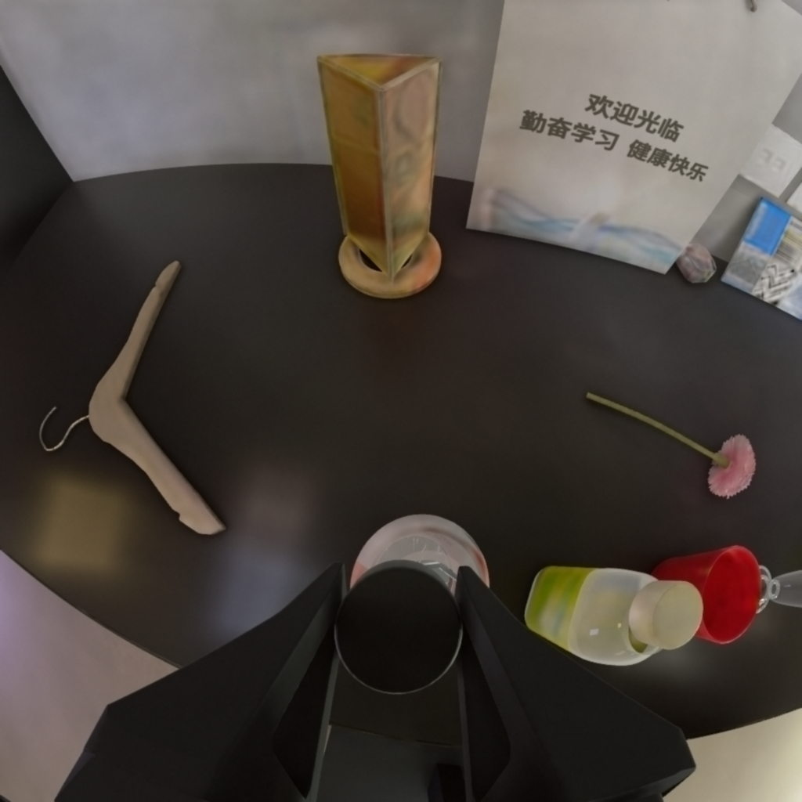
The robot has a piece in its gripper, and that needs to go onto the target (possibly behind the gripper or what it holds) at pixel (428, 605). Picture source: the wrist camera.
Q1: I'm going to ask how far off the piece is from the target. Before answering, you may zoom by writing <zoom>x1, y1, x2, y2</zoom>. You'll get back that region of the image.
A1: <zoom>220, 520, 490, 790</zoom>
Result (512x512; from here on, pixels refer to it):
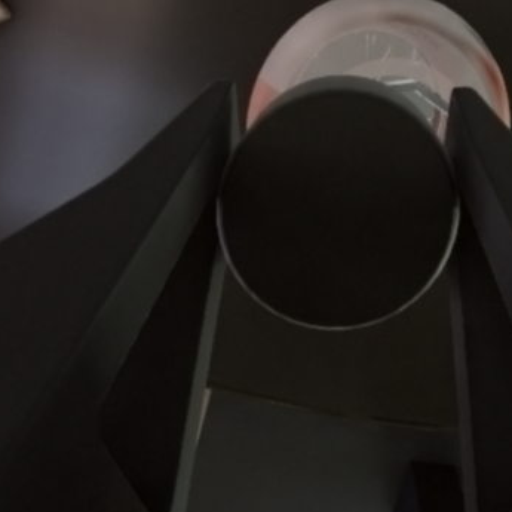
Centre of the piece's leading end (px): (339, 187)
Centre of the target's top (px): (394, 162)
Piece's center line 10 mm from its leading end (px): (338, 205)

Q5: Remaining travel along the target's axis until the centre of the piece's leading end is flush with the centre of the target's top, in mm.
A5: Hard to tell when looking along the axis: probably 5 to 19 mm. A look from the side would settle it.
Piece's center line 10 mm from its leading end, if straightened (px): (338, 200)
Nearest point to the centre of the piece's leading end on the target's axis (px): (401, 177)
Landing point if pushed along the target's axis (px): (339, 171)

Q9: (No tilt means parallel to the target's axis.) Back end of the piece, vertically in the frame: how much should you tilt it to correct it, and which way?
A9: 4°, up

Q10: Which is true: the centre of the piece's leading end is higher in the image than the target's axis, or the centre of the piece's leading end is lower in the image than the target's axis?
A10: Lower
